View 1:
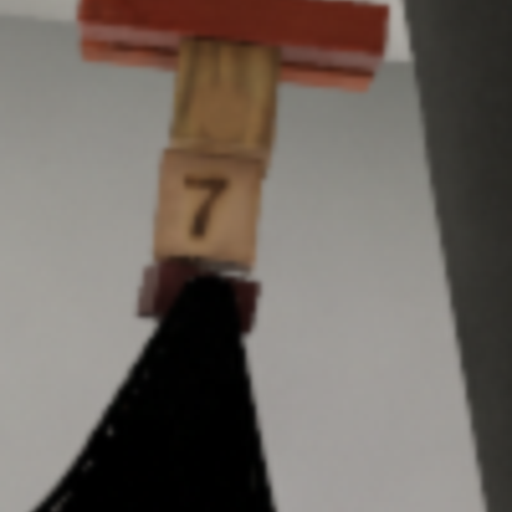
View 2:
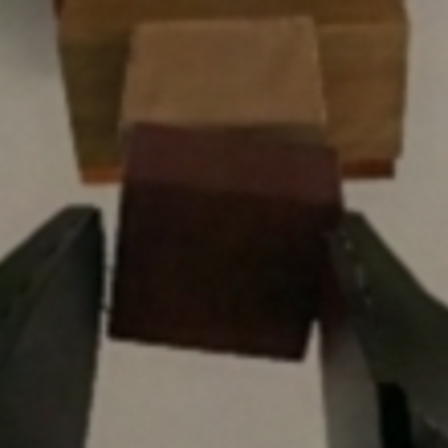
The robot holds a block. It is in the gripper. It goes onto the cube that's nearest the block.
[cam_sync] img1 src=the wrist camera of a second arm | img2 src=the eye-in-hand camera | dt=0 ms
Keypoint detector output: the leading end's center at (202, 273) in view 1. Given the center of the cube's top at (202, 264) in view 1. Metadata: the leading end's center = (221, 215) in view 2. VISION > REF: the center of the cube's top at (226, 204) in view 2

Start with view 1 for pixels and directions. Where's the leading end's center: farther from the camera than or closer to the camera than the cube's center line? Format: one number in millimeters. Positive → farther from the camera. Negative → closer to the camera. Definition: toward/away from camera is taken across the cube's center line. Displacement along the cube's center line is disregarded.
+0.6
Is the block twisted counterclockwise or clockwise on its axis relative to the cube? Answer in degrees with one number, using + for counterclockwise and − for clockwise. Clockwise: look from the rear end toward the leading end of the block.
-11
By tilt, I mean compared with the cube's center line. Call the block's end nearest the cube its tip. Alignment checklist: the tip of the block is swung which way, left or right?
right
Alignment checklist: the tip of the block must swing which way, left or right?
left
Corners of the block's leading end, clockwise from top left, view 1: (144, 264), (161, 259), (261, 282), (240, 287)
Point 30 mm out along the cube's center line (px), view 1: (192, 374)
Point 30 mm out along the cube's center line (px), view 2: (222, 357)
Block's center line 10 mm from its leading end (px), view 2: (220, 257)
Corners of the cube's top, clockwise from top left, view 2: (116, 127), (326, 121), (324, 272), (137, 277)
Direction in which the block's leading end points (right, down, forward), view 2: [0.04, -0.52, 0.85]
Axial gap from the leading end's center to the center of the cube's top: 2.4 mm
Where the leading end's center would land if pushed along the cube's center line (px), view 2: (222, 204)
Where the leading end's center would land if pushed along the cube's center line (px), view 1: (202, 264)
